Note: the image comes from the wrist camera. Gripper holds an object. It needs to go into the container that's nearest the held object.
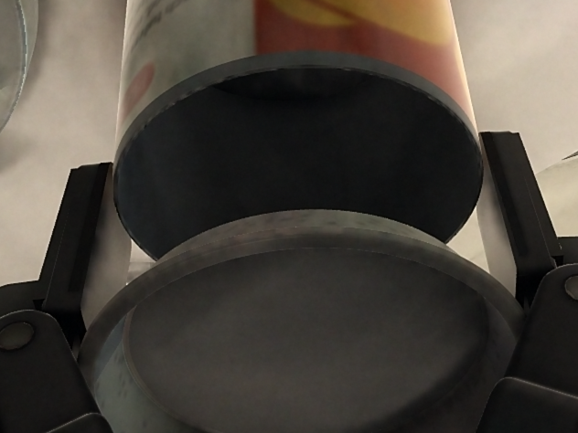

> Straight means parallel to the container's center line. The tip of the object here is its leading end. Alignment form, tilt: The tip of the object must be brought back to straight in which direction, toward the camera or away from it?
The tip must be brought back 7° toward the camera.
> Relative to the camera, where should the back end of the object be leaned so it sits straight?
Away from the camera
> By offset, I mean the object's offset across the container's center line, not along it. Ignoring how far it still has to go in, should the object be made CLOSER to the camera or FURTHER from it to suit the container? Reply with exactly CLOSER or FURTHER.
CLOSER
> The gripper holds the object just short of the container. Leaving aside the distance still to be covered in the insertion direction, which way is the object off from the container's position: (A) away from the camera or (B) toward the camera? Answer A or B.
A
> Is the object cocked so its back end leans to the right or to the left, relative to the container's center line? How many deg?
1 degree left
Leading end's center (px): [307, 339]
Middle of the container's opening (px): [300, 196]
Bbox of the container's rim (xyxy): [119, 68, 477, 295]
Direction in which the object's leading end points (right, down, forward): [-0.05, -0.62, 0.78]
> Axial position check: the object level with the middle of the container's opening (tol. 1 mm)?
No
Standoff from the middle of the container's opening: 26.3 mm
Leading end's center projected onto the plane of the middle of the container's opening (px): [299, 201]
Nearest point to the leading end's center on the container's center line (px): [309, 334]
